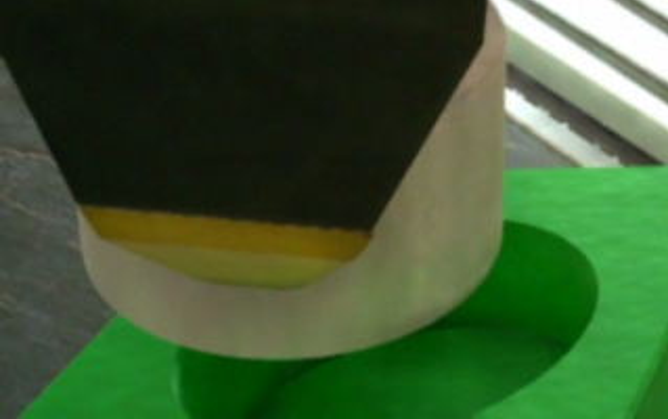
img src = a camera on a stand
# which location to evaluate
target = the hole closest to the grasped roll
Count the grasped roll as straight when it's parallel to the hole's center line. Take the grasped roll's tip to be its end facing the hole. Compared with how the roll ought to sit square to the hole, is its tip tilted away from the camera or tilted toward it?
Away from the camera
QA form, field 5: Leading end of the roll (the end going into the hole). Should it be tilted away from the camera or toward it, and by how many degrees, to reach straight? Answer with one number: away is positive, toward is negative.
-10.2°
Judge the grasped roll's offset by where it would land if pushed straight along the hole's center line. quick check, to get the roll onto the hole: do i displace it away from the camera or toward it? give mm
toward the camera, 15.7 mm
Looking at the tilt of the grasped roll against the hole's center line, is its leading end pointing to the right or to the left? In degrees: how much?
10.0° left
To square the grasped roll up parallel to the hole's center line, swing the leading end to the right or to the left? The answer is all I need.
Right
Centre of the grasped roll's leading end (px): (295, 229)
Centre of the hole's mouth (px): (385, 321)
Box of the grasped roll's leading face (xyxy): [82, 120, 502, 361]
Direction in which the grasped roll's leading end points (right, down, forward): [-0.03, 0.86, 0.51]
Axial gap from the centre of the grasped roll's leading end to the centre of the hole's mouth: 11.9 mm
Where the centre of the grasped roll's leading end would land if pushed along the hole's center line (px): (312, 293)
